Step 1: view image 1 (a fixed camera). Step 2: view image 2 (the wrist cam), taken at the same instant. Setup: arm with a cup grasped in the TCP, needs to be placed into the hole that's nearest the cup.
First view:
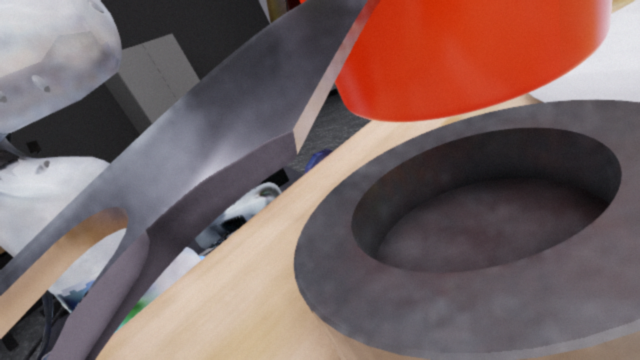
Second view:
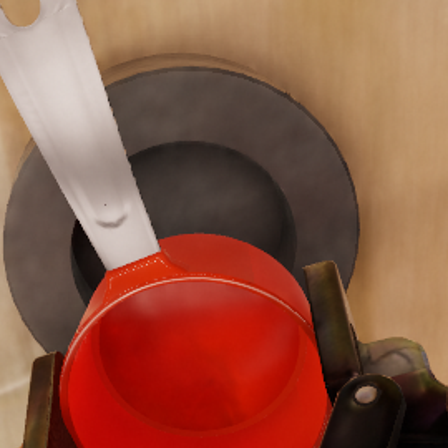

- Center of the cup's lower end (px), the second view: (198, 342)
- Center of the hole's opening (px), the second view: (184, 255)

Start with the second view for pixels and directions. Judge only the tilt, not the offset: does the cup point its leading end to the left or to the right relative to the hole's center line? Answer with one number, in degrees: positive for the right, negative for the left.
8

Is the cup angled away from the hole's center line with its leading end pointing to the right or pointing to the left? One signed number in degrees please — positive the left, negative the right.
-8
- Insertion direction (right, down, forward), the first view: [0.43, 0.84, 0.34]
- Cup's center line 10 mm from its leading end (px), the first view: (448, 23)
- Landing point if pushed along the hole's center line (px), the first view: (486, 161)

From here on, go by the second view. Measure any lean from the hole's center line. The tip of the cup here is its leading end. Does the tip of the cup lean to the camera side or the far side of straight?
It leans to the far side, by 5°.

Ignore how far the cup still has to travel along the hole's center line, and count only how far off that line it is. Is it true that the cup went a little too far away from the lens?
Yes

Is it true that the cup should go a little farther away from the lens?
No
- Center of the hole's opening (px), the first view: (462, 186)
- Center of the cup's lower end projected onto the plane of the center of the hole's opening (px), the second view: (184, 295)
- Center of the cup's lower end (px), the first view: (456, 63)
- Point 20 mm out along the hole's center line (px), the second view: (194, 284)
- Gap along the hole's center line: 29.1 mm
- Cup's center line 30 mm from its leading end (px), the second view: (196, 399)
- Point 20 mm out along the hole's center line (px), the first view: (439, 118)

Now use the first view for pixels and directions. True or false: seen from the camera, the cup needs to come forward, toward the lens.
True

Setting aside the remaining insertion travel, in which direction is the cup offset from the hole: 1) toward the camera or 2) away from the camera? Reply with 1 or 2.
2

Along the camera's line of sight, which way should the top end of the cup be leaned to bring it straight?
Away from the camera
